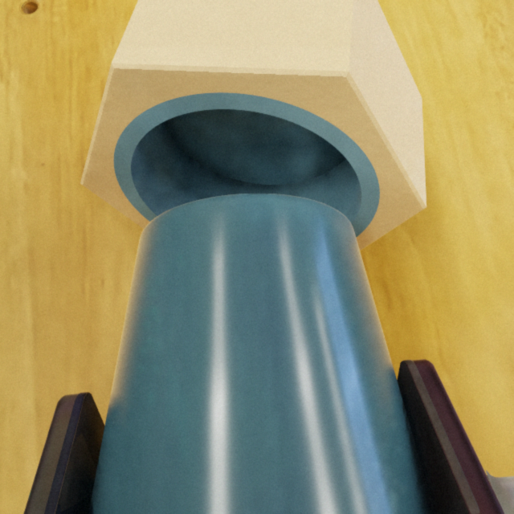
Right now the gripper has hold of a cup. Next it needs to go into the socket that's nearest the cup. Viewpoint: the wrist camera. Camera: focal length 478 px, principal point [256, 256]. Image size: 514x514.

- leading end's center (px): [247, 236]
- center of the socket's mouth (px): [244, 196]
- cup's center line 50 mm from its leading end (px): [257, 439]
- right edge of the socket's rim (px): [356, 217]
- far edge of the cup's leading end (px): [237, 268]
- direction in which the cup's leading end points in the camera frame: [-0.05, -0.95, 0.32]
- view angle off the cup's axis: 68.7 deg
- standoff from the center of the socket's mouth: 14.5 mm
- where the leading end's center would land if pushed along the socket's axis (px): [254, 192]

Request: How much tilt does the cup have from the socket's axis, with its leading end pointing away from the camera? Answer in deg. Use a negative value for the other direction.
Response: -9.3

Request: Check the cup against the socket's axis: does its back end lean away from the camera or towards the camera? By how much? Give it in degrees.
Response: away, 9.3 deg

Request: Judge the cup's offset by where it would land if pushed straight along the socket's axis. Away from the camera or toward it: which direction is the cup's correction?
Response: Away from the camera.

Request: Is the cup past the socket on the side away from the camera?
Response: No

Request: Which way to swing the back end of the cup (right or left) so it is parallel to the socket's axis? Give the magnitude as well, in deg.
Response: left, 11.9 deg

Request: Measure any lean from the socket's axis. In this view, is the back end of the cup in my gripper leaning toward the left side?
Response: No

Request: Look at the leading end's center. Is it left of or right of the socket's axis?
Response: right
